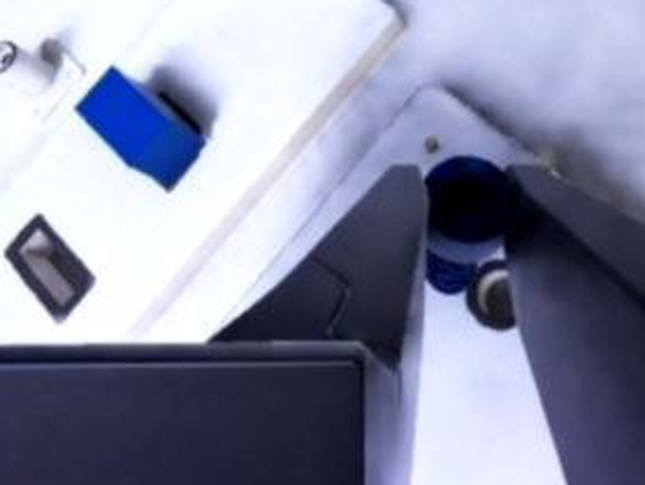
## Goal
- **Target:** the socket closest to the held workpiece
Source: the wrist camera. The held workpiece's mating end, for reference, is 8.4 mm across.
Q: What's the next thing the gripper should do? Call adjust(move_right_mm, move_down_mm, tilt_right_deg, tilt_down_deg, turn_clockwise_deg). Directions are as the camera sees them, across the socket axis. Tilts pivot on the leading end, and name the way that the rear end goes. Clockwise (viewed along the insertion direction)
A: adjust(5.6, 1.8, -17, 10, 0)

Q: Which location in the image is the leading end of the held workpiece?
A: (448, 270)

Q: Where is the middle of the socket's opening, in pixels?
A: (500, 294)

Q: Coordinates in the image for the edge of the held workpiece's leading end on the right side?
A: (473, 272)

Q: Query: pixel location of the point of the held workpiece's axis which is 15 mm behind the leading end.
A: (456, 237)

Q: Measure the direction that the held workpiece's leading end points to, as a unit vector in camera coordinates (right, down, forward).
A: [-0.01, 0.51, 0.86]

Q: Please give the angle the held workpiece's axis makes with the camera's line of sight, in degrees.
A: 19

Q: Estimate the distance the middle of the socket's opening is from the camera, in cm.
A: 14.7 cm

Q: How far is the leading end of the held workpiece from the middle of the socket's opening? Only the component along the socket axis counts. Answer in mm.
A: Hard to tell when looking along the axis: probably 7 to 22 mm. A side view would help.

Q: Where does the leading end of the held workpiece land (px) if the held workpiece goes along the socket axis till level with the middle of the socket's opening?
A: (469, 285)
